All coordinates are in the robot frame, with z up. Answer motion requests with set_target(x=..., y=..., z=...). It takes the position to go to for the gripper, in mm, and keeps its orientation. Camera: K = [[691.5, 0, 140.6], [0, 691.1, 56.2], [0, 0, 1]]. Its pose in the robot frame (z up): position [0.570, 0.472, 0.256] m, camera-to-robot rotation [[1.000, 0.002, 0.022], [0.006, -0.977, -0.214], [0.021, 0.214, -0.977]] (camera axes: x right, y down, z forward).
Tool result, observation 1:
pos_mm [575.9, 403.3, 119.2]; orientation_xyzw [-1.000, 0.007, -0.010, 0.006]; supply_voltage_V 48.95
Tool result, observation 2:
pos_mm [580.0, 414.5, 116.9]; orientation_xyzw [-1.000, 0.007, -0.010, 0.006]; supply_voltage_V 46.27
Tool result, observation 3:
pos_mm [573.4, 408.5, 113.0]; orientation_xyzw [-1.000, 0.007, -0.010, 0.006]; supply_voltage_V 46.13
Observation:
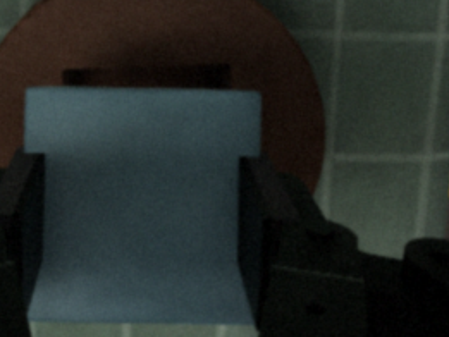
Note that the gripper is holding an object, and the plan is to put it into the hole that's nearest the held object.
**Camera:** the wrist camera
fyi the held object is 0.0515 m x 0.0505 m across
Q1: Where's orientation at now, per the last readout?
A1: [-1.000, 0.007, -0.010, 0.006]
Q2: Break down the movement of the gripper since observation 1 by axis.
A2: [-2.5, 5.2, -6.2]
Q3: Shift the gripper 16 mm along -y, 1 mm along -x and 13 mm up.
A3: set_target(x=572.4, y=392.5, z=126.0)
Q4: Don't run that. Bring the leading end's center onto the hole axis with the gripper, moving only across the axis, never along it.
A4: set_target(x=577.2, y=405.9, z=113.0)
